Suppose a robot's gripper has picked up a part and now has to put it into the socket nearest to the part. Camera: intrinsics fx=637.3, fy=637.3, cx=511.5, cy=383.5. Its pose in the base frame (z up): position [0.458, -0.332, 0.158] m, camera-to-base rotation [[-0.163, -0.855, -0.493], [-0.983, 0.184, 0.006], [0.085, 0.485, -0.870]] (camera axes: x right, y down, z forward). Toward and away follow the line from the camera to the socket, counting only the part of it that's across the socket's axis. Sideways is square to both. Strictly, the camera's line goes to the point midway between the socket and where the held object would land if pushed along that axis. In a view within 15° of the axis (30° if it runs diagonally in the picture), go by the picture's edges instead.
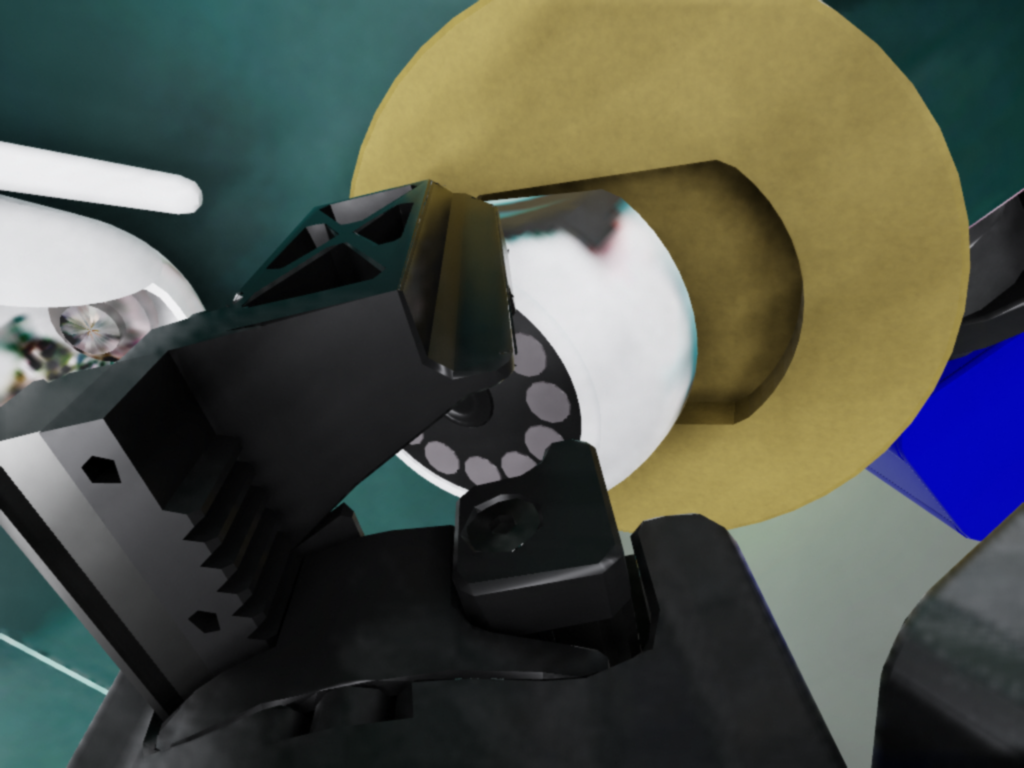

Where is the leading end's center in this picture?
[521, 329]
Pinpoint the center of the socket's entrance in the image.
[610, 313]
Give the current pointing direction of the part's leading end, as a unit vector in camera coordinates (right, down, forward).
[0.45, -0.52, 0.72]
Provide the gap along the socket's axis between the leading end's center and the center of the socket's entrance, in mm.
9.2 mm
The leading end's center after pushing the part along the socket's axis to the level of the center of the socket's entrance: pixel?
[533, 312]
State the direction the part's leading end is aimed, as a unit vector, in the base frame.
[0.02, -0.54, -0.84]
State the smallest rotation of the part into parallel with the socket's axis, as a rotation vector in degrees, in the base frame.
[8, 1, 0]
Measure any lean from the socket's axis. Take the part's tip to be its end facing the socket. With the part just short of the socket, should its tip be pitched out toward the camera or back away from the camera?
Back away from the camera
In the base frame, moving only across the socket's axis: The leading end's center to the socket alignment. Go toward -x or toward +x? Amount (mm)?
-x, 0.5 mm
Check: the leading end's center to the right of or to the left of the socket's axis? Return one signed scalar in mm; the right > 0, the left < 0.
-16.2
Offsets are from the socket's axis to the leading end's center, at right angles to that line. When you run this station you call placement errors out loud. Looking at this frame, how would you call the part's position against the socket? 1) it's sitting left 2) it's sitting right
1
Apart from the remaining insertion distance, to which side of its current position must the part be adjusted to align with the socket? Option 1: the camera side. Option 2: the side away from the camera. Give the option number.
1
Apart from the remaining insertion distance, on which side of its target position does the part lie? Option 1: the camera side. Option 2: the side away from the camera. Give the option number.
2
